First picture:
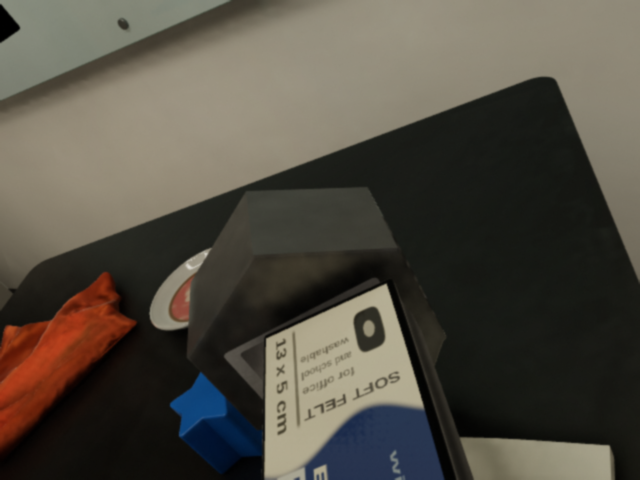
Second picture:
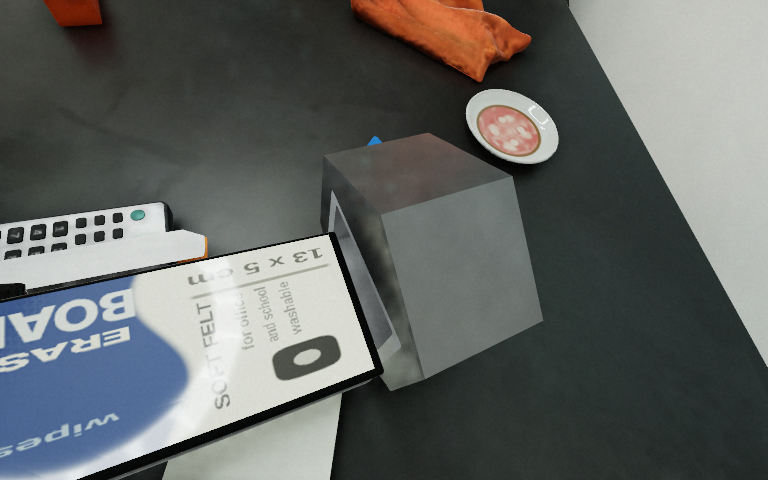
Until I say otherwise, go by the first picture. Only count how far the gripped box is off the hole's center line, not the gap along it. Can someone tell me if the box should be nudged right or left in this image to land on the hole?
It should be nudged left.

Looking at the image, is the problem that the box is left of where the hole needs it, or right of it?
It's right of it.

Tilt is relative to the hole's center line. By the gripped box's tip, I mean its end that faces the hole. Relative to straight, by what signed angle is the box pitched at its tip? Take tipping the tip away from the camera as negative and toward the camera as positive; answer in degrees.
-3°

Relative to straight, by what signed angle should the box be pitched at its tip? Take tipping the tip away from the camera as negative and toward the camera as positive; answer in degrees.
+3°

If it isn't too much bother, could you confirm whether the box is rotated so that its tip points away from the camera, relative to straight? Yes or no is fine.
Yes

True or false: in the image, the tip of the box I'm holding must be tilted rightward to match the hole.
False

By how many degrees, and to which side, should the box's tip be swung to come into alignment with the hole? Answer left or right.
4 degrees, left

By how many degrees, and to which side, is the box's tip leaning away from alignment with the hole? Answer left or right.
4 degrees, right

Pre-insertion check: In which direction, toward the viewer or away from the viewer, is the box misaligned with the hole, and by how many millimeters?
Toward the viewer, 13 mm

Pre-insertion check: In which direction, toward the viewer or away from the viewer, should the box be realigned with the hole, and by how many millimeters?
Away from the viewer, 13 mm
